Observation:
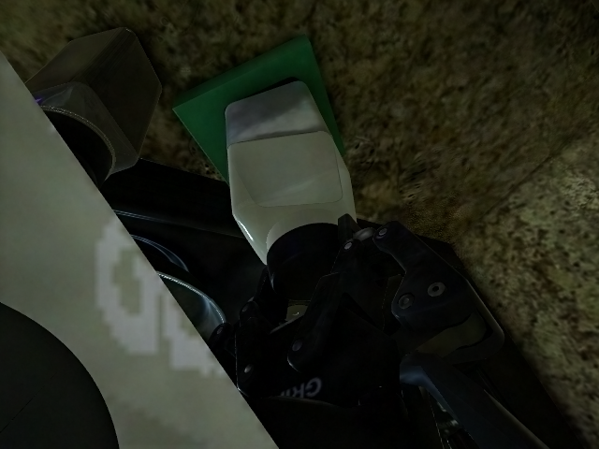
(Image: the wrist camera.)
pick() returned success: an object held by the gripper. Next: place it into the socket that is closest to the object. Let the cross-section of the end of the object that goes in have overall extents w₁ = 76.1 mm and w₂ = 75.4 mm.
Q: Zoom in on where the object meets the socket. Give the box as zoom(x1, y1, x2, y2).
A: zoom(60, 0, 420, 360)
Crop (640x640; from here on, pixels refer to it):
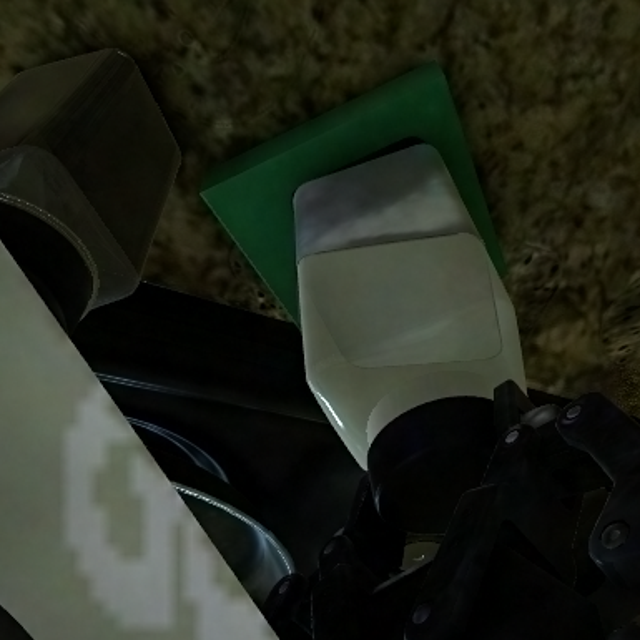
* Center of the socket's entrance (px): (381,227)
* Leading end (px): (382,226)
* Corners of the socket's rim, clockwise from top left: (280,195), (422,128), (469,255), (349,307)
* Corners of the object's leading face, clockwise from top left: (288,187), (433,137), (461,259), (340,299)
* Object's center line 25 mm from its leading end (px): (389,253)
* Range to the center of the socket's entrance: 31.5 cm
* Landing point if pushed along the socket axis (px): (380,220)
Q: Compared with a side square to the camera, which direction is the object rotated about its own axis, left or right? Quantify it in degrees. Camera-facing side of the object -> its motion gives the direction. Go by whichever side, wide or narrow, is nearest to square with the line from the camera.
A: 3° left
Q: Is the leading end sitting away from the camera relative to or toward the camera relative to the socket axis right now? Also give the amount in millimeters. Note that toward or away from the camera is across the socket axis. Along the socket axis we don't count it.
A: 4.6 mm toward
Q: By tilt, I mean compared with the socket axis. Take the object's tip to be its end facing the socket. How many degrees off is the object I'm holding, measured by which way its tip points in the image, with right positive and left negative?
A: -2°
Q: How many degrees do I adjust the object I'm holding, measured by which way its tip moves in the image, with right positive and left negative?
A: 2°
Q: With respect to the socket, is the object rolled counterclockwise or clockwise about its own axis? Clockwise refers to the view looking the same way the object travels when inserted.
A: Clockwise
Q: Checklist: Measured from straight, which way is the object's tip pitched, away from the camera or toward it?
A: The tip is pitched 3° toward the camera.
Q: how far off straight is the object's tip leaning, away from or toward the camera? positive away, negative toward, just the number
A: -3°
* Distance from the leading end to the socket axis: 4.6 mm
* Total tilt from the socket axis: 4°
